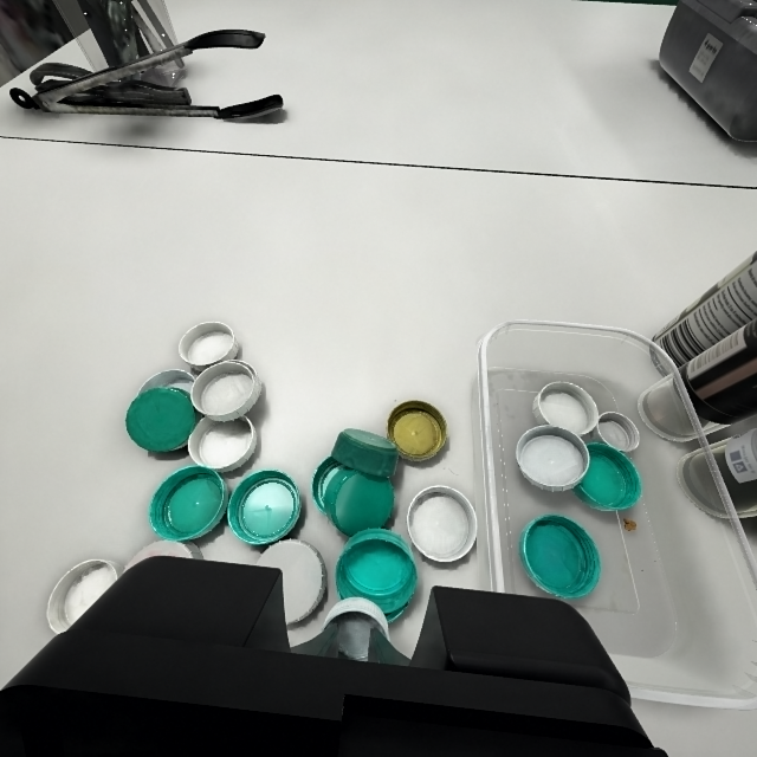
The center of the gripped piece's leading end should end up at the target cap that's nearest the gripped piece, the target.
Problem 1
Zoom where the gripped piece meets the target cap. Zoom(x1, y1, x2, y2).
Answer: zoom(280, 500, 450, 670)
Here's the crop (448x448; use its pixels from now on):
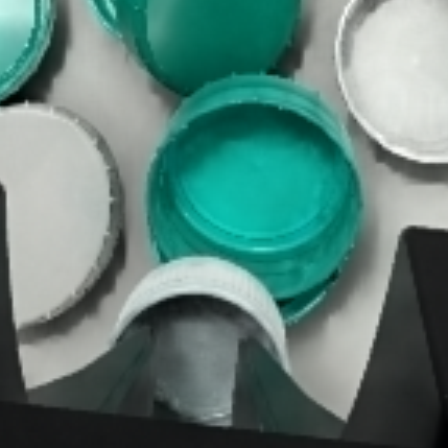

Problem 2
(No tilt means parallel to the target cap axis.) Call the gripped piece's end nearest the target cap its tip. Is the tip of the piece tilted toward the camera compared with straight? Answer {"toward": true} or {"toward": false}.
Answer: {"toward": false}

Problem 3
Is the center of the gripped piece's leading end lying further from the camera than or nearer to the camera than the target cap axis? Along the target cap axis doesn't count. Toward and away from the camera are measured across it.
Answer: further

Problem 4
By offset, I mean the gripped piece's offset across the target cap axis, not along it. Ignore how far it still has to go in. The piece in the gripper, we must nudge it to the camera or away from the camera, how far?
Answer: To the camera, 2.4 mm.

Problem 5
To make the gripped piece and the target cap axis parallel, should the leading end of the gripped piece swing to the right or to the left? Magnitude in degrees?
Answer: 0.2° right
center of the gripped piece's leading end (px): (202, 334)
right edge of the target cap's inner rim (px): (358, 218)
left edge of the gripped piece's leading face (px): (119, 322)
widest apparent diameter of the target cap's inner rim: 207 px
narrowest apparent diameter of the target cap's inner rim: 190 px
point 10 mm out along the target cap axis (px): (249, 243)
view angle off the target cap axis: 37.7°
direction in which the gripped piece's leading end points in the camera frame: [0.04, 0.02, 1.00]
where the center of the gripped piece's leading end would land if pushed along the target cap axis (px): (220, 210)
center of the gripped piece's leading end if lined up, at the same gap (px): (241, 327)
